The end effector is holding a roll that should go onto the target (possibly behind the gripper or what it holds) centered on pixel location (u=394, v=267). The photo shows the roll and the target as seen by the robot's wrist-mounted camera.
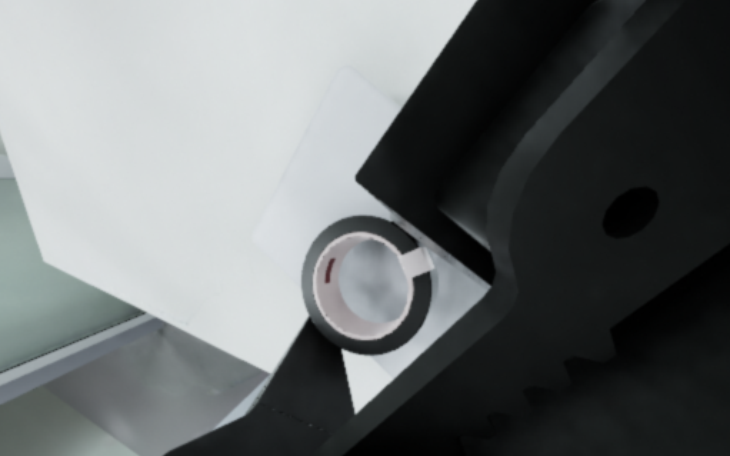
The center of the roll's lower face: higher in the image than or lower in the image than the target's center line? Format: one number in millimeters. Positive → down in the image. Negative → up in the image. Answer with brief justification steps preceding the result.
Leading end at (376, 281), target at (394, 267)
Gap along the axis ≈ 14.4 mm
Pushed straight on, it lands at (385, 271)
Its miss has a component of 4.7 px down in the image
Scale that way ≈ 1.92 px/mm
Offset = 4.7 / 1.92 = 2.4 mm
Final answer: 2.4
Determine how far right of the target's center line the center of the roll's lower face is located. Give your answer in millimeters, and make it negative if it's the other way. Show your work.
Leading end at (376, 281), target at (394, 267)
Gap along the axis ≈ 14.4 mm
Pushed straight on, it lands at (385, 271)
Its miss has a component of 8.9 px left
Scale that way ≈ 1.98 px/mm
Offset = 8.9 / 1.98 = 4.5 mm
Final answer: -4.5
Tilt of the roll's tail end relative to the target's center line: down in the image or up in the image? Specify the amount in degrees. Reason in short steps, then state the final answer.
Leading end at (376, 281)
20 mm back along its center line: (358, 286)
If it were straight, that would be at (360, 298)
The difference has a component of 10.9 px up in the image
At about 2.39 px/mm, that's 10.9 / 2.39 = 4.6 mm
Its tail end leans asin(4.6 / 20) = 13° that way, so its leading end points down in the image
Final answer: up, 13°
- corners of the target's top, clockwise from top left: (340, 59), (633, 314), (434, 420), (248, 239)
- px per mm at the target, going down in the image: 1.9
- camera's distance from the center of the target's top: 13.1 cm
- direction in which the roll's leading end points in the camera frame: [0.41, -0.09, 0.91]
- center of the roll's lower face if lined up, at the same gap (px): (386, 277)
